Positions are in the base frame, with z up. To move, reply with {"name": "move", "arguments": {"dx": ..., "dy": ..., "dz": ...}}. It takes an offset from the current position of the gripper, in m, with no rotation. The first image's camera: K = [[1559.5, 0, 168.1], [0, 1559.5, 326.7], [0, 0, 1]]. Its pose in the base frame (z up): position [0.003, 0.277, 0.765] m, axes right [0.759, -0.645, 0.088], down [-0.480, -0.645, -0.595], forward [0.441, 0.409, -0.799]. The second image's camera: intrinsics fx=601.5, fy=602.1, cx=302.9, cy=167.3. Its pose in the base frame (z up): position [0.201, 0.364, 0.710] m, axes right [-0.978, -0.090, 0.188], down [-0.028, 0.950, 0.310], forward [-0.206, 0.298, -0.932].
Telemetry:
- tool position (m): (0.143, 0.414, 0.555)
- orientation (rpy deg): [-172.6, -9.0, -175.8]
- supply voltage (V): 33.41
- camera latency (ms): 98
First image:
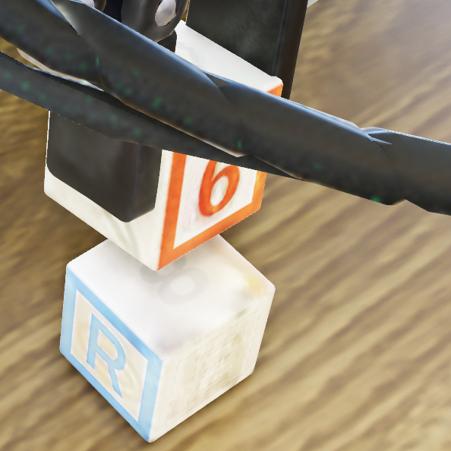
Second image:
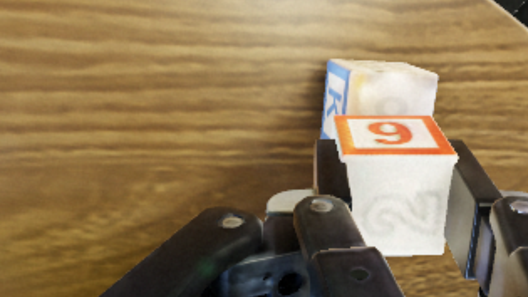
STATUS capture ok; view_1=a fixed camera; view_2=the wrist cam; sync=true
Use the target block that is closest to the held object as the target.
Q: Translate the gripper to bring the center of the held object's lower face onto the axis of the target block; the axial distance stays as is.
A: {"name": "move", "arguments": {"dx": -0.004, "dy": -0.012, "dz": 0.000}}

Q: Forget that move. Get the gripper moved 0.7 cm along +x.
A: {"name": "move", "arguments": {"dx": 0.007, "dy": 0.000, "dz": 0.000}}
